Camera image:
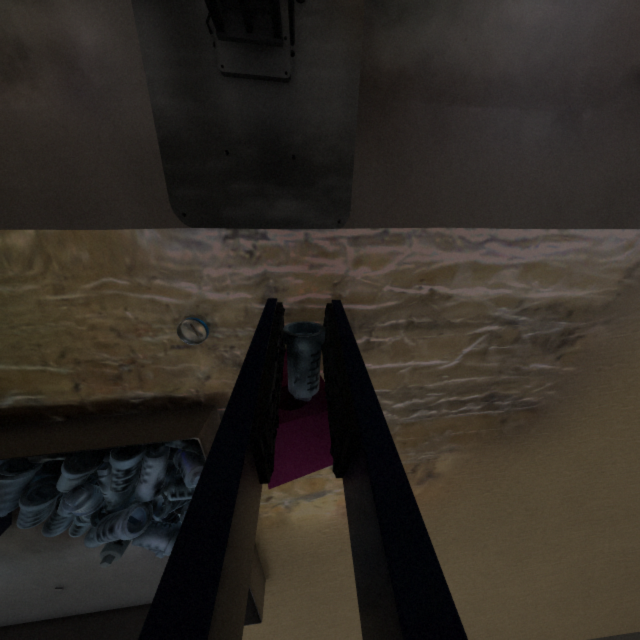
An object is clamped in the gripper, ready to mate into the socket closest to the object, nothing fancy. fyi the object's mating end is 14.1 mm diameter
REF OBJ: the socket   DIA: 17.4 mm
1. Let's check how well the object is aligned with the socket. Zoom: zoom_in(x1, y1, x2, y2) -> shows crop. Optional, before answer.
zoom_in(220, 300, 370, 450)
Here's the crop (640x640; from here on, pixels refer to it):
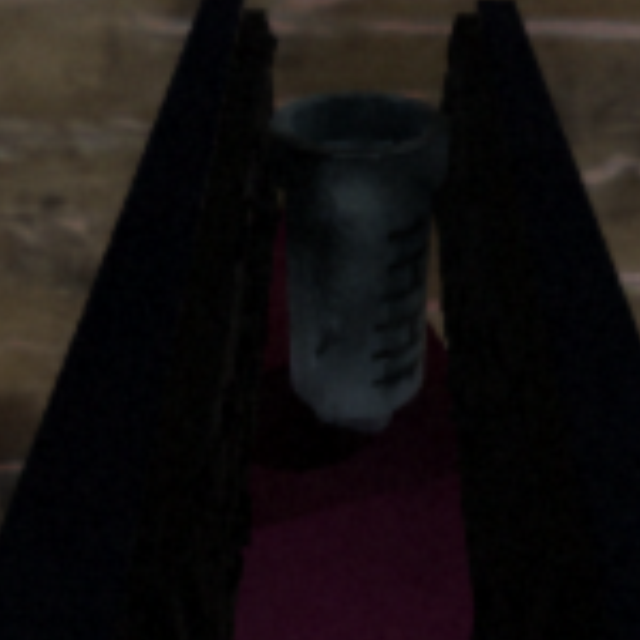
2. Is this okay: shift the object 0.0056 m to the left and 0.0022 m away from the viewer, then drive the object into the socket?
Yes. It's already straight, so go ahead.
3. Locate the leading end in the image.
(357, 410)
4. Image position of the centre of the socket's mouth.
(305, 411)
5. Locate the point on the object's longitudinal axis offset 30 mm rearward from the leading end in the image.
(358, 152)
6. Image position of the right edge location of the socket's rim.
(385, 406)
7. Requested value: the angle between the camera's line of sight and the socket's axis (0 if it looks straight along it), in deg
50°
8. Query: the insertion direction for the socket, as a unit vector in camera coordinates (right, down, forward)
[-0.02, 0.94, 0.33]
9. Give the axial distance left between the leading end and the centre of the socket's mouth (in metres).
0.0015 m
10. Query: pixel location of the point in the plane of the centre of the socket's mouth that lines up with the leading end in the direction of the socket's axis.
(357, 422)
